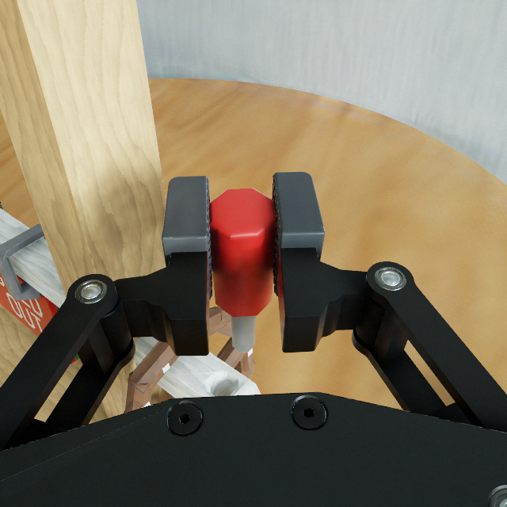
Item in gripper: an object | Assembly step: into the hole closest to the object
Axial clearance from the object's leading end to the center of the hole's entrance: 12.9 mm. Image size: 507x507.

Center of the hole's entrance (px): (222, 384)
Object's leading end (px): (243, 348)
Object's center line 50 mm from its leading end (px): (242, 229)
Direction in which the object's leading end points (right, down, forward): [-0.01, 0.61, 0.79]
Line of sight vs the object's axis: 28 degrees
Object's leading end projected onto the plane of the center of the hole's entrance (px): (244, 377)
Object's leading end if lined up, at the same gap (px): (219, 356)

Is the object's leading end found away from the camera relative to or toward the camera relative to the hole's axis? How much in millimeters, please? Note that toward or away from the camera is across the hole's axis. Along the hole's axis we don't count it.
Away, 2.0 mm

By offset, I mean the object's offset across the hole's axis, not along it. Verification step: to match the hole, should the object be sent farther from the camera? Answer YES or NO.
NO

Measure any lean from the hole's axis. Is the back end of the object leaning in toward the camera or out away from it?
toward
